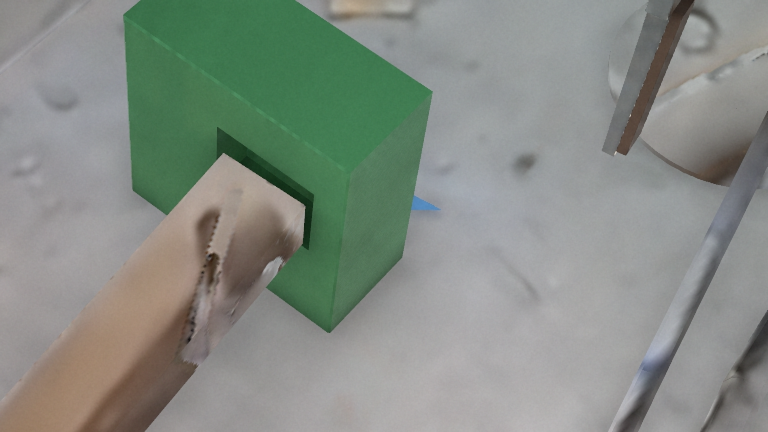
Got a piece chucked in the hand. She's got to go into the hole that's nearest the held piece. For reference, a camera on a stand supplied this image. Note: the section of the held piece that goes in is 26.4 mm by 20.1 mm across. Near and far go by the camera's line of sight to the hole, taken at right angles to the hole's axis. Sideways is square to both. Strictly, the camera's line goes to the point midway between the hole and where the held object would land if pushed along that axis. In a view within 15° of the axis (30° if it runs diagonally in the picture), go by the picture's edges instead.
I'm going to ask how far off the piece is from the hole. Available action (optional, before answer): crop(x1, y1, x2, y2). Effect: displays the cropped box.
crop(0, 22, 410, 432)
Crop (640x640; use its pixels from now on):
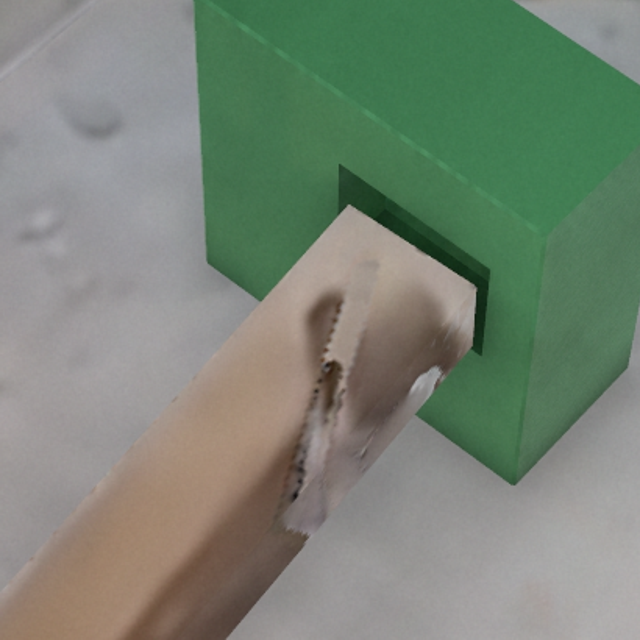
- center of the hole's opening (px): (411, 261)
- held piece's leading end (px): (413, 273)
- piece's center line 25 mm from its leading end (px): (318, 377)
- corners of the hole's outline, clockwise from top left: (338, 163), (490, 269), (481, 356), (337, 253)
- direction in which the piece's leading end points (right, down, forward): [0.59, -0.68, 0.43]
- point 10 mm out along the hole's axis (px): (372, 298)
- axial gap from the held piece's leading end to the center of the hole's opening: 1.1 mm
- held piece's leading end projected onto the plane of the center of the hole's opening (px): (417, 269)
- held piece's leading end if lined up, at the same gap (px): (407, 265)
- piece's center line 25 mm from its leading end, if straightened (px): (314, 368)

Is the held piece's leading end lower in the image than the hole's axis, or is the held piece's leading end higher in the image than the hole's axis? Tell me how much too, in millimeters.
1.8 mm lower

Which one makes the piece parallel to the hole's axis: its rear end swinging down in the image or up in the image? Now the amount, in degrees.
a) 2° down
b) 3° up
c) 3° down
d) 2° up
b

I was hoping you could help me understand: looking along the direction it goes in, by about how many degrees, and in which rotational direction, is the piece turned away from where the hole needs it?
2° clockwise

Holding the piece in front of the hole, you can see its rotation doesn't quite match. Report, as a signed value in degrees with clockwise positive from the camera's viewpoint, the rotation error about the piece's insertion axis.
+2 degrees

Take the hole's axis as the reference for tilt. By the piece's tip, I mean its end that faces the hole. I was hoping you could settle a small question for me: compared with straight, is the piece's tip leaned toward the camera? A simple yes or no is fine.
Yes

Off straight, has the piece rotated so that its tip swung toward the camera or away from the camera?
Toward the camera
